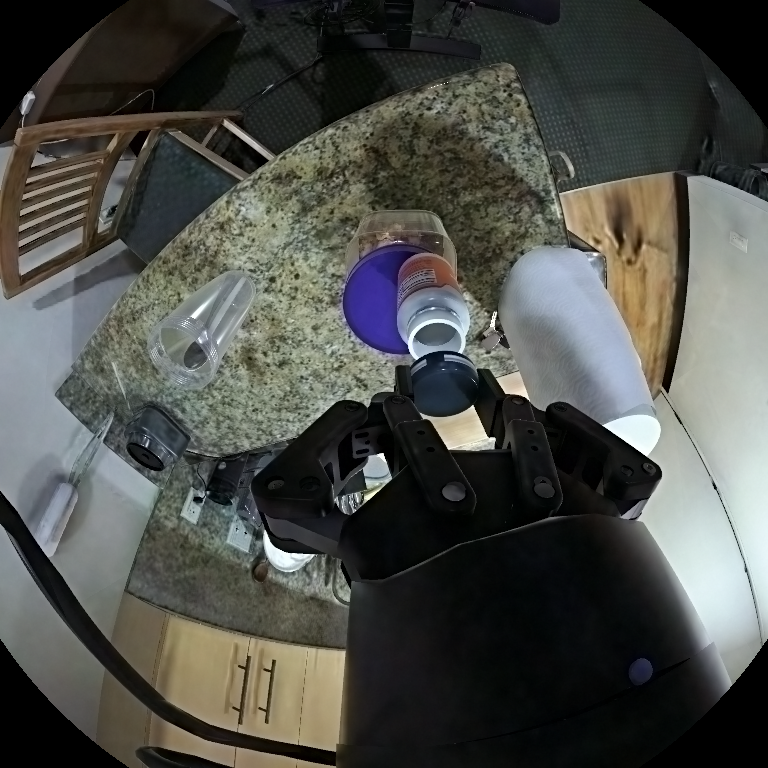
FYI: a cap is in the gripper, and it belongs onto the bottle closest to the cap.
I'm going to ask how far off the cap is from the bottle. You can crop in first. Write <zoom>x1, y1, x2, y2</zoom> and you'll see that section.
<zoom>390, 300, 540, 450</zoom>
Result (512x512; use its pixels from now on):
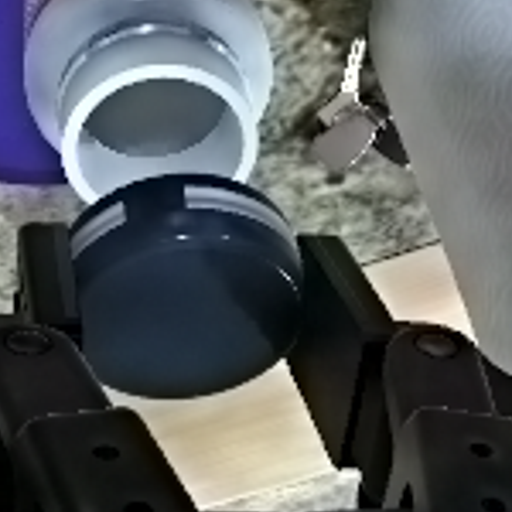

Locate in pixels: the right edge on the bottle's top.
(258, 135)

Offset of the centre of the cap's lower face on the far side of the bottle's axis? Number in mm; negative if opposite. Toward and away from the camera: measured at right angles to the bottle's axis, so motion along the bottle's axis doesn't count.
0

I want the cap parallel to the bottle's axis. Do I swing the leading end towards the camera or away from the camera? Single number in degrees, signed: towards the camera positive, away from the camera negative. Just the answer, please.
-4.6

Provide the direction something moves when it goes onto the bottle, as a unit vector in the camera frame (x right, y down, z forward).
[0.05, -0.68, 0.74]

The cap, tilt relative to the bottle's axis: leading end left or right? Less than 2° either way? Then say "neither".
neither

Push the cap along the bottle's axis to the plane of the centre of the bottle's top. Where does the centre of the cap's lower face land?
(160, 149)

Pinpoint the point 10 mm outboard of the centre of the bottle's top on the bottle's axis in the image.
(165, 182)

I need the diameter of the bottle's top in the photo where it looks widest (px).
198 px

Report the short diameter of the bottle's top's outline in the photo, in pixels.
160 px

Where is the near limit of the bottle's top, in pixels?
(147, 65)

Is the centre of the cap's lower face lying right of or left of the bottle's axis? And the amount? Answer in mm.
0 mm

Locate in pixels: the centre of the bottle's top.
(160, 149)
